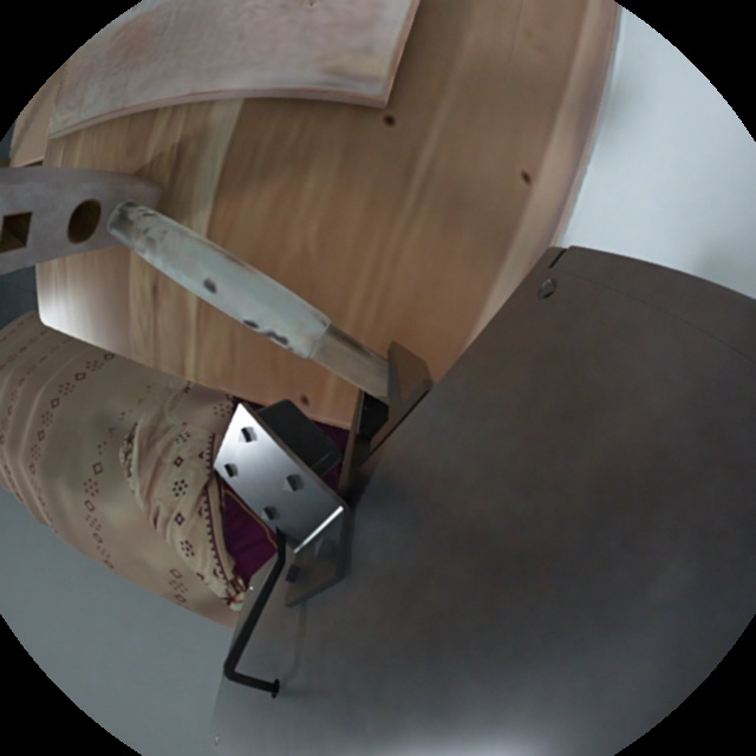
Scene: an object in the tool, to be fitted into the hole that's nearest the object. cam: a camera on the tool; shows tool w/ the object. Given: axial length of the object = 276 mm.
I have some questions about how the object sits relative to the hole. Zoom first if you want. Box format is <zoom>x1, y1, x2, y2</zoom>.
<zoom>60, 90, 280, 310</zoom>
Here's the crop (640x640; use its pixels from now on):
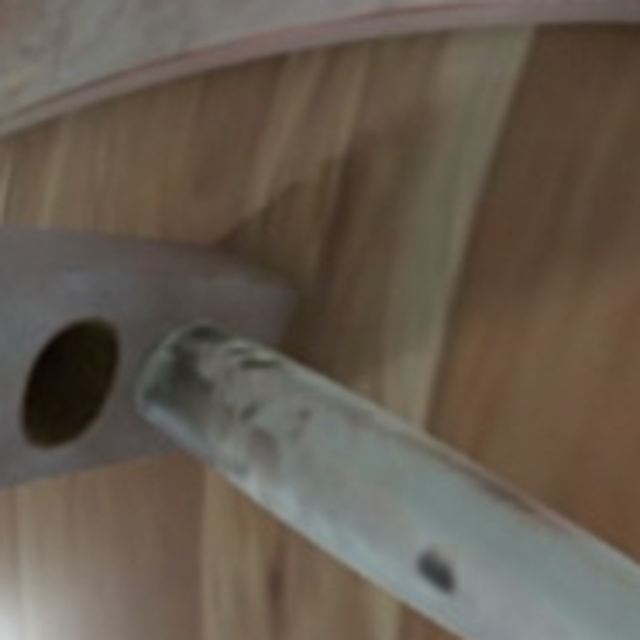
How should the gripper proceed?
Shift the object 13.4 mm toward the bottom of the picture and 10.4 mm to the near side. Then slide it straight in.
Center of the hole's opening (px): (70, 383)
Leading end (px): (170, 364)
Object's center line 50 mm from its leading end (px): (321, 457)
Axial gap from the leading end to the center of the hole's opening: 15.8 mm
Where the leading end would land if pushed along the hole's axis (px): (129, 342)
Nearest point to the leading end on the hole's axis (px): (110, 407)
